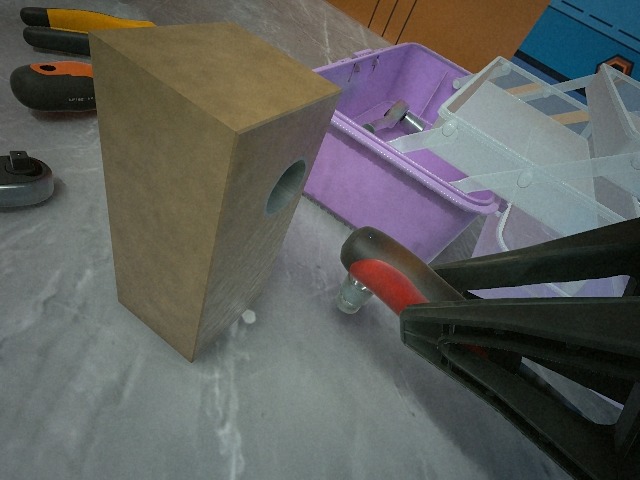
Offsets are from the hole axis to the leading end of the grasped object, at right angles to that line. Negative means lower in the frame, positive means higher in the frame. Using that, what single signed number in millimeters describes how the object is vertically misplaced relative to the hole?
-2 mm
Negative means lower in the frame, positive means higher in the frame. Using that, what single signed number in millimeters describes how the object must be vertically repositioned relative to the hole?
+2 mm
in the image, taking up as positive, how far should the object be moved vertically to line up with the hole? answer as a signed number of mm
+2 mm
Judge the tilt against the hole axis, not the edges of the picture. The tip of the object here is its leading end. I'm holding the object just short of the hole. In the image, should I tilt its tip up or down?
Down
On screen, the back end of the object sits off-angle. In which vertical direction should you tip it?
Up
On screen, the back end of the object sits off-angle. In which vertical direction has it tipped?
Down
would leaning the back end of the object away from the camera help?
no
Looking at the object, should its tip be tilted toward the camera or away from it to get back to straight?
away
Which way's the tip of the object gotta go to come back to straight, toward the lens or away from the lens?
Away
